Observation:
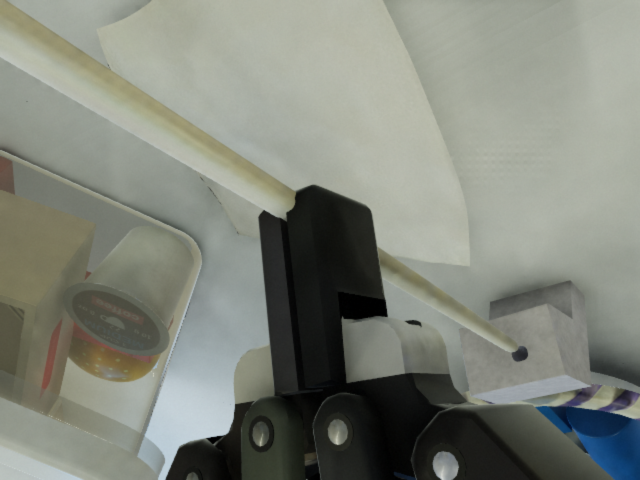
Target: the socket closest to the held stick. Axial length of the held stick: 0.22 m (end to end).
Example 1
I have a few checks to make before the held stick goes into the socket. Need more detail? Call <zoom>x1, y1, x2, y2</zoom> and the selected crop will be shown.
<zoom>450, 290, 560, 400</zoom>
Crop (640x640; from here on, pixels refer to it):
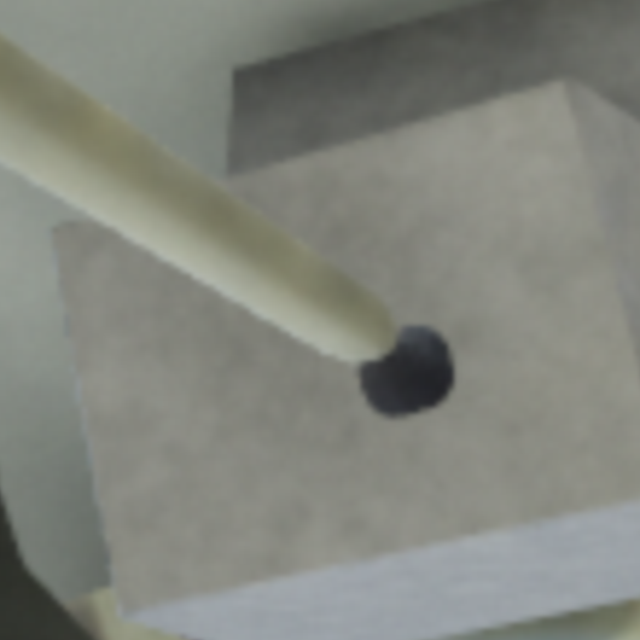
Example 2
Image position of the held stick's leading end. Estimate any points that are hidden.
(370, 335)
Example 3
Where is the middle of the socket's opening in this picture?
(405, 371)
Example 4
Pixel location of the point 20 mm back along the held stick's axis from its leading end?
(228, 246)
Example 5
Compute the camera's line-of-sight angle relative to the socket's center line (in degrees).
25
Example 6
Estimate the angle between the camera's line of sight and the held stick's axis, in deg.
25
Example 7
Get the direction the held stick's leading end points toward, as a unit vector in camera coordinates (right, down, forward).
[0.62, 0.37, 0.70]
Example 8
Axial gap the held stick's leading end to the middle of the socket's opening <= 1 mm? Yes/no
no
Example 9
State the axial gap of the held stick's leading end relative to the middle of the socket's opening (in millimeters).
12
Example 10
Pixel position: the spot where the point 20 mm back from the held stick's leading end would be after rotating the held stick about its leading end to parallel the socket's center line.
(213, 262)
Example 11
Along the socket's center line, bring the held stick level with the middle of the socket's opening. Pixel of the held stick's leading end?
(454, 374)
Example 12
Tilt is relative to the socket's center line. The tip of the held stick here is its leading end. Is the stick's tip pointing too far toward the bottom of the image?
Yes
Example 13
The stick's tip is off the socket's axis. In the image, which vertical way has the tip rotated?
Down
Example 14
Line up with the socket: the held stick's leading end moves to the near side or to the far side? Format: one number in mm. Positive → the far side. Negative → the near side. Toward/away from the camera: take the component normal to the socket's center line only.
3
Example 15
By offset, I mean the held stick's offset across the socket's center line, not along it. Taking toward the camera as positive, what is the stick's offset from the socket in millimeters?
3 mm
